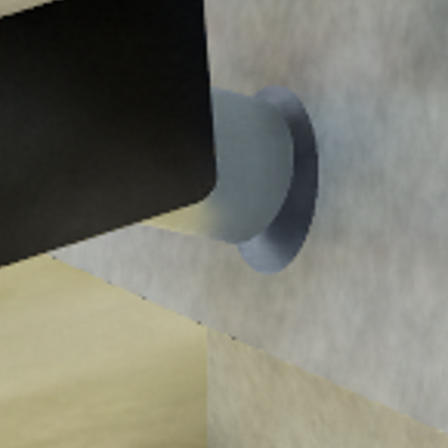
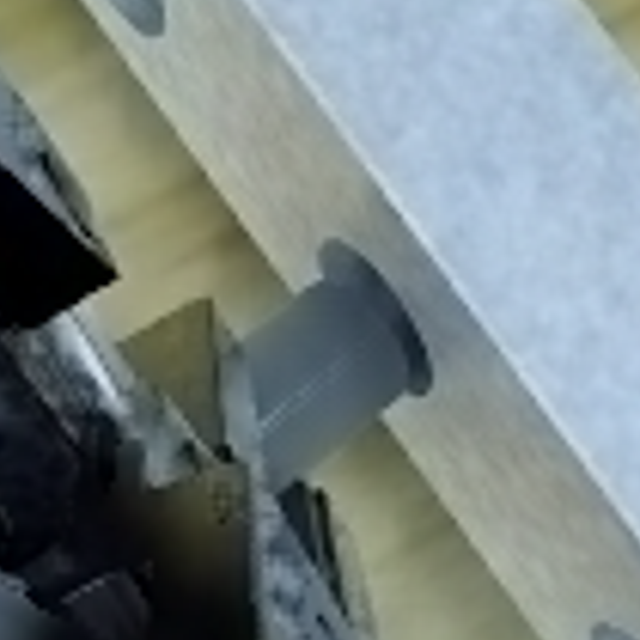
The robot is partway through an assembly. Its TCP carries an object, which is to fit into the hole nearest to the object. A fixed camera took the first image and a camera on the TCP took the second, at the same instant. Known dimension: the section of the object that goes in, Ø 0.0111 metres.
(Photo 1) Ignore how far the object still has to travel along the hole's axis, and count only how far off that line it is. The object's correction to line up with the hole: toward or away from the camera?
Away
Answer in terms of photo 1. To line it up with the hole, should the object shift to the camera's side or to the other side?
the other side
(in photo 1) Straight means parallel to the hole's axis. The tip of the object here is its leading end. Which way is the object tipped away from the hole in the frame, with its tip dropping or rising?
dropping
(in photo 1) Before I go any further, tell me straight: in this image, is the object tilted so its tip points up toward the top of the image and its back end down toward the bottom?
No
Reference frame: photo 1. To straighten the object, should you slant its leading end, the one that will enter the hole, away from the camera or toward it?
toward
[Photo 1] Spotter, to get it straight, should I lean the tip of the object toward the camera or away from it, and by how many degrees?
Toward the camera, 8°
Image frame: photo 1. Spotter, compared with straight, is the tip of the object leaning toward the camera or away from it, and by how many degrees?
Away from the camera, 8°
